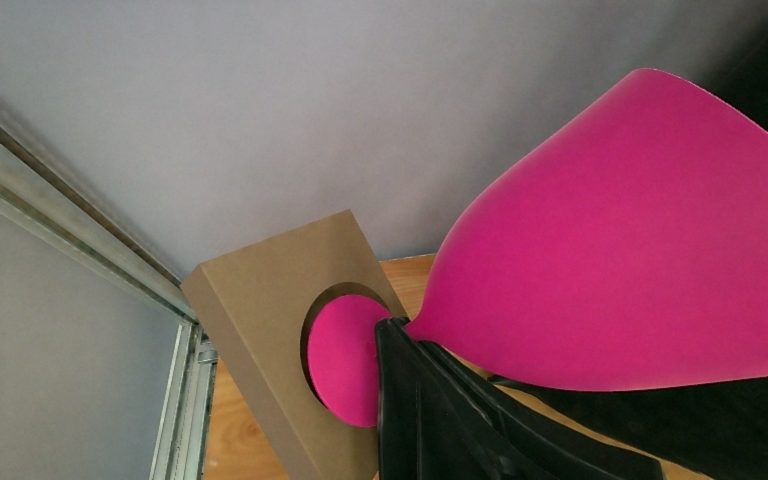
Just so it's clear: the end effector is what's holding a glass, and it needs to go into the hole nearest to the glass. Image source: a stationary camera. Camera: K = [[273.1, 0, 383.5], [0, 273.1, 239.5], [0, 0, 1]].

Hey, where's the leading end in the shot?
(363, 353)
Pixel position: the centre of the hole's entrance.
(357, 342)
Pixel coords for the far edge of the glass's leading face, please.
(405, 345)
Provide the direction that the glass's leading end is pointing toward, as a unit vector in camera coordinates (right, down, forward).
[-0.63, 0.50, 0.59]
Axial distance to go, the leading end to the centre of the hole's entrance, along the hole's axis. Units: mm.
6.0 mm
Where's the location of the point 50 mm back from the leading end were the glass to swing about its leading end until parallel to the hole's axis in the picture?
(426, 344)
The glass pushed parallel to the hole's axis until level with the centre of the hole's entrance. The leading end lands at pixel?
(357, 354)
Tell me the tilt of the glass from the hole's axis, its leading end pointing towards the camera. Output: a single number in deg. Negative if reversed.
-2.1
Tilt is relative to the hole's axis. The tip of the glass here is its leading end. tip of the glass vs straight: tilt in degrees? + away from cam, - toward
+2.1°
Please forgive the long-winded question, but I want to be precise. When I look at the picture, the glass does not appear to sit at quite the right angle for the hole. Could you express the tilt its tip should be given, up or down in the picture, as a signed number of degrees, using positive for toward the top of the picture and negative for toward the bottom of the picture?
+9.5°
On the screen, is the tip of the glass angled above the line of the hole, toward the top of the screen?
No
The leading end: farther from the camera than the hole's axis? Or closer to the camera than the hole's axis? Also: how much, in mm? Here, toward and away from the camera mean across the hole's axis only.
Closer, 0.8 mm
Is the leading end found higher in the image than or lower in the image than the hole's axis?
Lower
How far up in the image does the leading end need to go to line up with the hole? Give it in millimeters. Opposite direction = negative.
6.8
